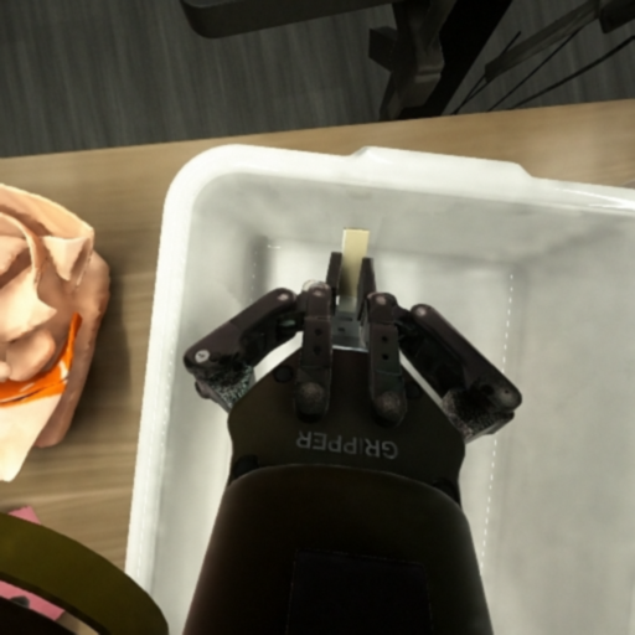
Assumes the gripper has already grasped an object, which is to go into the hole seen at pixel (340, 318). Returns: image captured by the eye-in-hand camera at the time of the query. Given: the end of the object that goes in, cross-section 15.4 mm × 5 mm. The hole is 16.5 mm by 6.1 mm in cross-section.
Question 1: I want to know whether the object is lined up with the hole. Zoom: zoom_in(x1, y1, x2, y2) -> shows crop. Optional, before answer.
zoom_in(280, 230, 410, 360)
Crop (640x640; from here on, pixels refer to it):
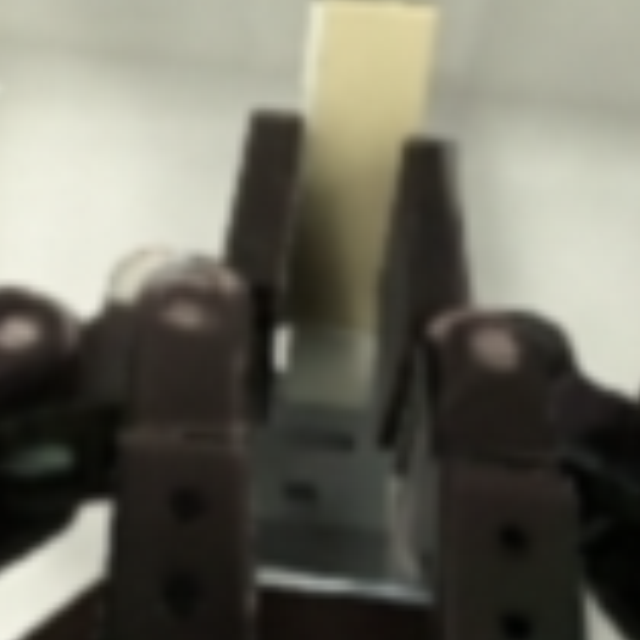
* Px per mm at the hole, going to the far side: 3.5
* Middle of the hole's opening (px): (294, 438)
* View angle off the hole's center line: 60.8°
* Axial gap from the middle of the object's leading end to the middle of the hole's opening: 0.004 m
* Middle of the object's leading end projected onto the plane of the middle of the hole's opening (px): (320, 428)
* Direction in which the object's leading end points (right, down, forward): [-0.05, 0.86, 0.51]
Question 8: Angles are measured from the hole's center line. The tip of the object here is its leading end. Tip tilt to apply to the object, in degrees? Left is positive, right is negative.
+1.9°
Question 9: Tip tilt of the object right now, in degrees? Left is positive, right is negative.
-1.9°
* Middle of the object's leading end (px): (324, 400)
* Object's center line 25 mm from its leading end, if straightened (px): (351, 234)
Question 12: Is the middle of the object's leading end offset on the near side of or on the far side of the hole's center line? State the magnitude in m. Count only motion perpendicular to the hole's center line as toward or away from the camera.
Far side, 0.004 m
